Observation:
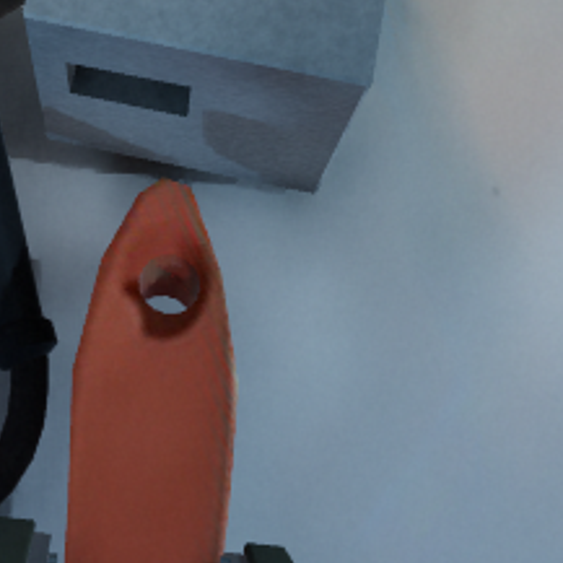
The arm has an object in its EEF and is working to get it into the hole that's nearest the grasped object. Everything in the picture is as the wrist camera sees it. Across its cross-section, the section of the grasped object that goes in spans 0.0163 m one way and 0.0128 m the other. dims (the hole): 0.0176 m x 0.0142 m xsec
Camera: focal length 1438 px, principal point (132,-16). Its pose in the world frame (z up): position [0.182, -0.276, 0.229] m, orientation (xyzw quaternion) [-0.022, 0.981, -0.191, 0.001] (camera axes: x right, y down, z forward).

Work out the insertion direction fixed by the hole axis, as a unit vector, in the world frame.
[-0.17, -0.99, 0.00]

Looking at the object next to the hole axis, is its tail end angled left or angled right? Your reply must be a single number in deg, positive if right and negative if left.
4

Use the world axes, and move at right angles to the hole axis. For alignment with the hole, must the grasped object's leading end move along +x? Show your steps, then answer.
Move right ≈ -8.7 mm, along [-0.99, 0.17, -0.04]
Move to the far side ≈ 2.0 mm, along [0.04, -0.01, -1.00]
x: -8.7 × -0.99 + 2.0 × 0.04 = 8.7 mm
=> yes

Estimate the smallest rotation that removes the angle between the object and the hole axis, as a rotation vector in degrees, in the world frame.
[-14, 2, -5]

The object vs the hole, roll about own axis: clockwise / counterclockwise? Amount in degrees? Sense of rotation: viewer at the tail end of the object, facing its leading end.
0°

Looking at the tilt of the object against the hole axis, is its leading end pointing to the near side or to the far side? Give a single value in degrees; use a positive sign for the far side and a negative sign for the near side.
15

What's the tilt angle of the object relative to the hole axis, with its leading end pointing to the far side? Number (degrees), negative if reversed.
15

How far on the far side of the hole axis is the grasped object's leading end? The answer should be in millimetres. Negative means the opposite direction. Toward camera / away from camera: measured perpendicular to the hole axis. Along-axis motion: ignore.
-2.0

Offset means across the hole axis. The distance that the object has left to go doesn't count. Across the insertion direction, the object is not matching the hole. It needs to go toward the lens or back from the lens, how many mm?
Back from the lens, 2.0 mm.

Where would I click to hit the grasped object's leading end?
(169,200)

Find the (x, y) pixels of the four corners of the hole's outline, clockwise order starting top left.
(65,61), (191,87), (187,117), (69,93)

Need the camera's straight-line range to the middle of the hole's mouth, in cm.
20.4 cm

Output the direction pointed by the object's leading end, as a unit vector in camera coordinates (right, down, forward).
[0.12, -0.80, 0.59]

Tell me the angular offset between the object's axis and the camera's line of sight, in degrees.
62°

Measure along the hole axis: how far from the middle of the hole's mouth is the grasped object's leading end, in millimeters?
14.7 mm

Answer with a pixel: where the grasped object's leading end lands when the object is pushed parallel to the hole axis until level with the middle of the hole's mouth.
(190,99)
